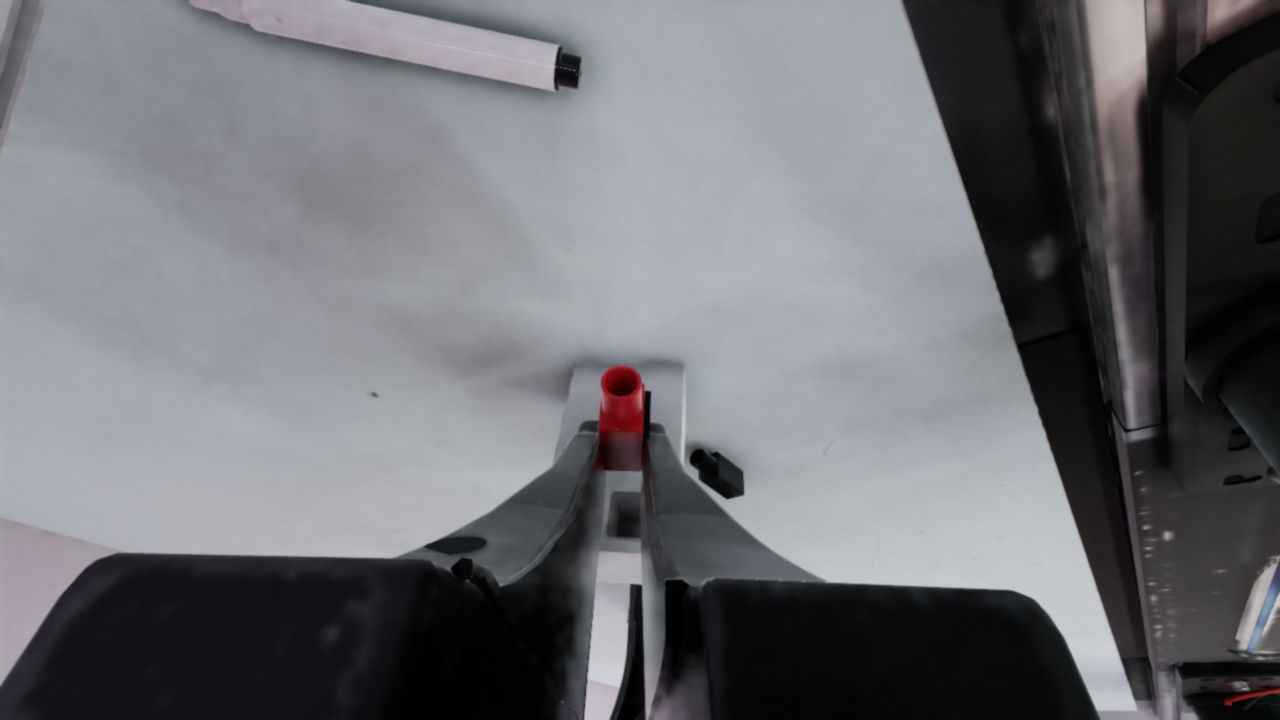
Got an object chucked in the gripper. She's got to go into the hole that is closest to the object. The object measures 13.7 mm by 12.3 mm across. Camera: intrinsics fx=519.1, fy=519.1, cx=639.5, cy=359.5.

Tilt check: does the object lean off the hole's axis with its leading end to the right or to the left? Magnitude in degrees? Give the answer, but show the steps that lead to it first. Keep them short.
Leading end at (626, 448)
30 mm back along its center line: (624, 389)
If it were straight, that would be at (612, 382)
The difference has a component of 10.0 px to the right
At about 4.38 px/mm, that's 10.0 / 4.38 = 2.3 mm
Its tail end leans asin(2.3 / 30) = 4° that way, so its leading end points to the left
=> Left, 4 deg
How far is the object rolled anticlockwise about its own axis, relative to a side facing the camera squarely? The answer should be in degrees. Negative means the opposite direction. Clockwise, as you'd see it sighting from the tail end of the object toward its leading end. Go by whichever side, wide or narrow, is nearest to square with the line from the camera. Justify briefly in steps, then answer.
Across its leading end, its midline runs from (604, 447) to (649, 449)
Square to the camera, that would run from (604, 449) to (649, 447)
So it's rolled about 5° clockwise
=> -5
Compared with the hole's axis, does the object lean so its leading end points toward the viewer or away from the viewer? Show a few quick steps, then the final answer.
If it were straight, the object would be seen about 31° from end-on
It's seen about 26° from end-on
Its tail end leans 31 - 26 = 5° toward the viewer, so its leading end points away from the viewer
=> Away
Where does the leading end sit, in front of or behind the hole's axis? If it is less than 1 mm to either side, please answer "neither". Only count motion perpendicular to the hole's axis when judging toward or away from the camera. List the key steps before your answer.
Leading end at (626, 448), hole at (630, 514)
Gap along the axis ≈ 32.6 mm
Pushed straight in, it lands at (637, 499)
Its miss has a component of 12.5 px away from the viewer
Scale that way ≈ 2.95 px/mm
Offset = 12.5 / 2.95 = 4.2 mm
=> Behind
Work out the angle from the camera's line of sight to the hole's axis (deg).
24 deg
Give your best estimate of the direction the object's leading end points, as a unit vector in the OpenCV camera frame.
[-0.01, 0.58, 0.81]
